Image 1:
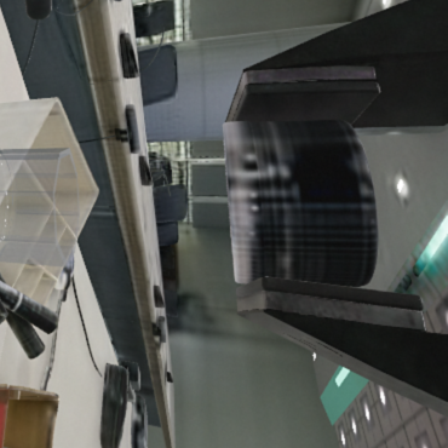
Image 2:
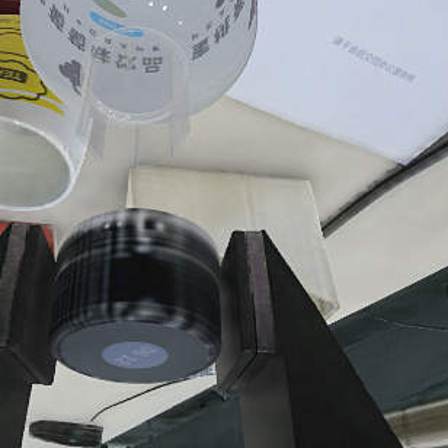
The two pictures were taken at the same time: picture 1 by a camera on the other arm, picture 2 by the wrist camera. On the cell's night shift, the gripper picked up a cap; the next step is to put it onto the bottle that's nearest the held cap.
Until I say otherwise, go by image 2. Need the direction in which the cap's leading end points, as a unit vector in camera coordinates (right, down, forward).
[0.02, -0.81, 0.59]
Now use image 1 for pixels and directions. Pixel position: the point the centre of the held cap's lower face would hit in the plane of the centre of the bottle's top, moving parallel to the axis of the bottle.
[71, 197]
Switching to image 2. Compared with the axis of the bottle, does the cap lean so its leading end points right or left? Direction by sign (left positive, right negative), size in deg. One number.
-0.3
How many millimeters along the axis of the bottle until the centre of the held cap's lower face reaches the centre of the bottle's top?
32.0 mm
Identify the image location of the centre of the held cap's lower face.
[138, 259]
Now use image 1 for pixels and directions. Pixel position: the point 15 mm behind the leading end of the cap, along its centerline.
[319, 201]
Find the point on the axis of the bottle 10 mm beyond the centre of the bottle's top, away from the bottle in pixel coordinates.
[114, 206]
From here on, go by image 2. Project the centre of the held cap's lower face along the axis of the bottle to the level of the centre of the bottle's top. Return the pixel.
[142, 142]
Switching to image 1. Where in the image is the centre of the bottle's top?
[67, 204]
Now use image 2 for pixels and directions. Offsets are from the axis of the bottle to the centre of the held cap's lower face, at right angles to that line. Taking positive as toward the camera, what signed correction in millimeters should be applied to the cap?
+3.0 mm
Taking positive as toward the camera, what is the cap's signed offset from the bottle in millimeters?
-3.0 mm
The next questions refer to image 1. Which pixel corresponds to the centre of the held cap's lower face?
[228, 200]
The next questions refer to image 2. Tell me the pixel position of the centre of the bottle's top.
[132, 133]
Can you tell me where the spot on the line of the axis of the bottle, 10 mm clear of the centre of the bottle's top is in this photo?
[130, 165]
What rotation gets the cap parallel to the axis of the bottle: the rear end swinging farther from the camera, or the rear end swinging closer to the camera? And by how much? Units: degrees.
4.7° farther
